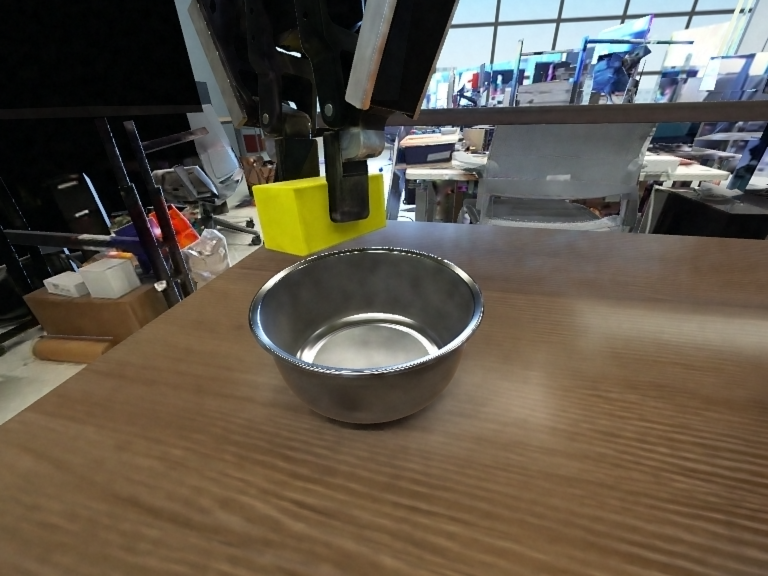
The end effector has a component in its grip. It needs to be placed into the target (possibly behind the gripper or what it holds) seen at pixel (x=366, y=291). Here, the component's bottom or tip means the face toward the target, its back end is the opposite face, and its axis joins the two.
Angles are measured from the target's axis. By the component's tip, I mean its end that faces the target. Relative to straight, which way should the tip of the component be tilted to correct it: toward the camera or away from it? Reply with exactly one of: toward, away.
away
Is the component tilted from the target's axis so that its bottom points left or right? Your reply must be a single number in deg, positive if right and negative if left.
1
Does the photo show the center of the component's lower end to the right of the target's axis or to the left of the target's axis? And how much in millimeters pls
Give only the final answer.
16.3 mm left
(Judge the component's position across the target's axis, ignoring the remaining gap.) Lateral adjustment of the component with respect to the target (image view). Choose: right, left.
Right
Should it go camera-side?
Yes.
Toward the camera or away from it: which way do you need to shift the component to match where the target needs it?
Toward
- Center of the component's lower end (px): (330, 237)
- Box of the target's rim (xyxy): [254, 248, 477, 368]
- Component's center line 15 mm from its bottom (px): (327, 208)
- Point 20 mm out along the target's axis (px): (364, 256)
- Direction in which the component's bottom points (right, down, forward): [0.06, 0.92, 0.39]
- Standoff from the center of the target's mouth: 25.3 mm
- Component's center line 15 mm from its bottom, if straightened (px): (327, 209)
